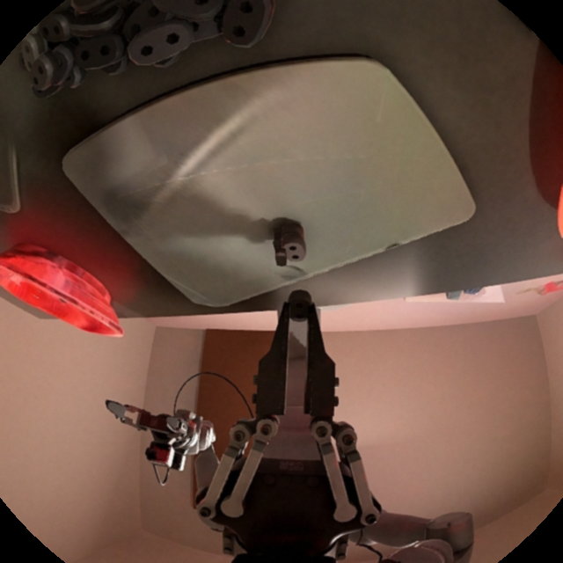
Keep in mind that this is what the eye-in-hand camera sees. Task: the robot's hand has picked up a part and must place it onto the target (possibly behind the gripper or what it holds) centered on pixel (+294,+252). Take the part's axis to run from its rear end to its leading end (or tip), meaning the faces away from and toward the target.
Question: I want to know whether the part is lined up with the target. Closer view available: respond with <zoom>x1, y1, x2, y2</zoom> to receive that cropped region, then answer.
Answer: <zoom>230, 190, 360, 320</zoom>
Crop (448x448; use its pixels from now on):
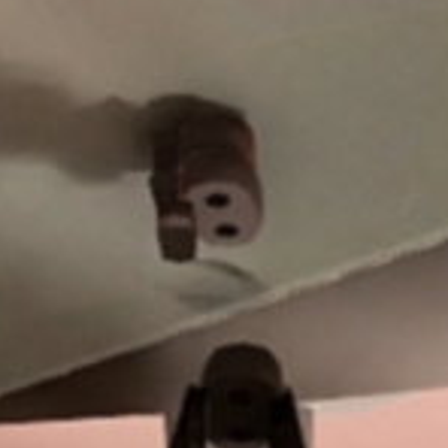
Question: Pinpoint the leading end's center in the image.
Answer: [241, 384]
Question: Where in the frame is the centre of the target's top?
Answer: [222, 215]
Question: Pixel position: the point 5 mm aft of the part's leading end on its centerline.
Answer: [240, 406]
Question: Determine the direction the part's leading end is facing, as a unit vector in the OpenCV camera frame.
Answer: [0.07, -0.67, 0.74]
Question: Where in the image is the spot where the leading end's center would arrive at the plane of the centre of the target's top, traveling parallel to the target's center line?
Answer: [241, 254]
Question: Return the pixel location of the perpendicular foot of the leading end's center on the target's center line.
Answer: [220, 352]
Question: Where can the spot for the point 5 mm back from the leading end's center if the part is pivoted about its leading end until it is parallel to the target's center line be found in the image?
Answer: [241, 412]
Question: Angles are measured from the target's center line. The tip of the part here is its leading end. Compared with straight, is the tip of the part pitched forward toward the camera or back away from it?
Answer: The tip is pitched back away from the camera.
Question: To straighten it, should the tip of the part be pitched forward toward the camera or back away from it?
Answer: The tip should be pitched forward toward the camera.
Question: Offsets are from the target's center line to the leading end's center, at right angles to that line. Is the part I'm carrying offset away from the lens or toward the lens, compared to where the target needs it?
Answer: It's offset away from the lens.
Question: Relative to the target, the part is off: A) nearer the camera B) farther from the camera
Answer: B
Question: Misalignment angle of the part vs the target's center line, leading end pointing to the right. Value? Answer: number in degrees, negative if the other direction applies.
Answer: 1
